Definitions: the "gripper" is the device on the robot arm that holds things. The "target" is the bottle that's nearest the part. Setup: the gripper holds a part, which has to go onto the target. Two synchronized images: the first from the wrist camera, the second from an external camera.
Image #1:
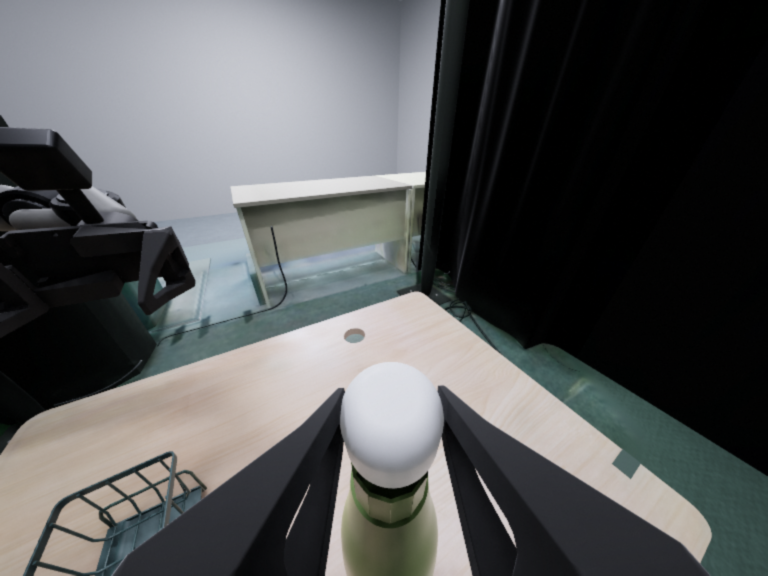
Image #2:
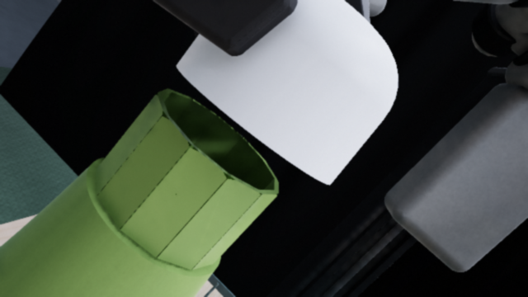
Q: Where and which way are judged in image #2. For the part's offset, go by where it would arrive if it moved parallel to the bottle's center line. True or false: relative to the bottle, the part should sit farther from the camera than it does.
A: True

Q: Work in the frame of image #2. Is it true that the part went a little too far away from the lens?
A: No
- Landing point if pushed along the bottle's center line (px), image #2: [230, 153]
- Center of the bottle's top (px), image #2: [222, 140]
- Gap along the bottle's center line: 9 mm
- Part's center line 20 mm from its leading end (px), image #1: [391, 409]
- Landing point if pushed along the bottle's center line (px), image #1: [391, 439]
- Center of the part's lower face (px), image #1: [391, 430]

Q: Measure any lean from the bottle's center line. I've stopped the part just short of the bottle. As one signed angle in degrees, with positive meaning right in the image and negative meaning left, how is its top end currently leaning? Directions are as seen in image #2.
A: -4°

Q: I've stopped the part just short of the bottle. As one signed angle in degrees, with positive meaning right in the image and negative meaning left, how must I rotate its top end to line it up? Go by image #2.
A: 4°
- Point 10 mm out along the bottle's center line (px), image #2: [248, 109]
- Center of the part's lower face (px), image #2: [254, 125]
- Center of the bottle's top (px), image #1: [389, 452]

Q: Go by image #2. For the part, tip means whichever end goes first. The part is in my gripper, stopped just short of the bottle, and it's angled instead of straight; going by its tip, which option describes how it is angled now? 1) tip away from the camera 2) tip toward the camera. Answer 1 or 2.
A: 2

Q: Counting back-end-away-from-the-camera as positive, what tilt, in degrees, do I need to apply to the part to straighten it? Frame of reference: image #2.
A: -5 degrees
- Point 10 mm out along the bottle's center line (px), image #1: [390, 441]
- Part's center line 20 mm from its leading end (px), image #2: [308, 53]
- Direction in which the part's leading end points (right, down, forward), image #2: [-0.60, 0.79, 0.13]

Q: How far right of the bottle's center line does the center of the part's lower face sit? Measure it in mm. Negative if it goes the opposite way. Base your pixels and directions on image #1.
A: 1

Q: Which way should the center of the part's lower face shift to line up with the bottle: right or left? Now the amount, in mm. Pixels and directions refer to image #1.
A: 1 mm left
